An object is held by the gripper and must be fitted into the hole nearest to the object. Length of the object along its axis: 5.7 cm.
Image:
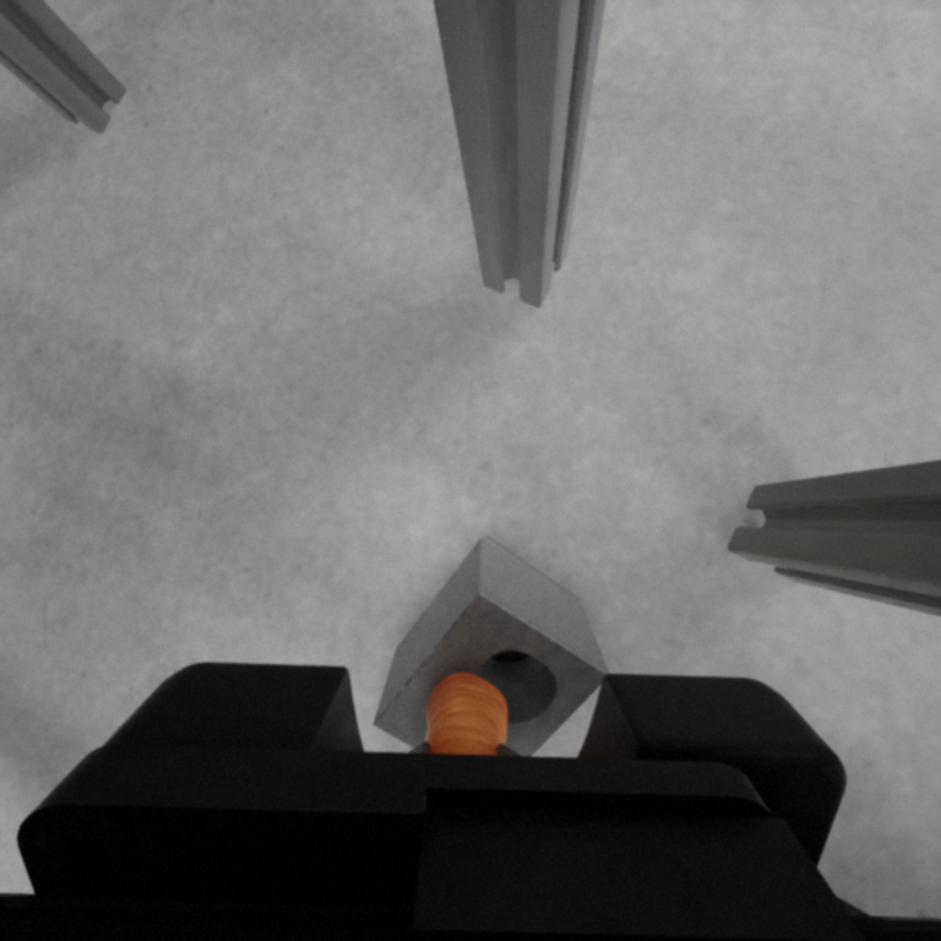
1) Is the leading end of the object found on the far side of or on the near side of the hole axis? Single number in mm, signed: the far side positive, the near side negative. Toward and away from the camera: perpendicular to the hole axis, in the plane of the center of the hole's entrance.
8.3
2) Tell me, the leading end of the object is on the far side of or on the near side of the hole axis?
Far side
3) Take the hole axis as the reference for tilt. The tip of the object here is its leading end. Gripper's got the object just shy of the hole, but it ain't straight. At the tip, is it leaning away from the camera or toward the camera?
Away
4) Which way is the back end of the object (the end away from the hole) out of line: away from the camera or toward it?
Toward it
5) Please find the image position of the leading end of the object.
[465, 707]
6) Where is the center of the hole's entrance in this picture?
[512, 688]
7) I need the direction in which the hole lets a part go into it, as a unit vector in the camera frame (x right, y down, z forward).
[0.03, -0.27, 0.96]
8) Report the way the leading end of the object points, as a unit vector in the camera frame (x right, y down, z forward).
[0.02, -0.18, 0.98]
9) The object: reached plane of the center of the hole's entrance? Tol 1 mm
Yes
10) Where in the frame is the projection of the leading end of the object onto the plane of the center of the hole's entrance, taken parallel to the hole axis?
[465, 705]
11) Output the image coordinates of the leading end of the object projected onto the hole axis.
[512, 689]
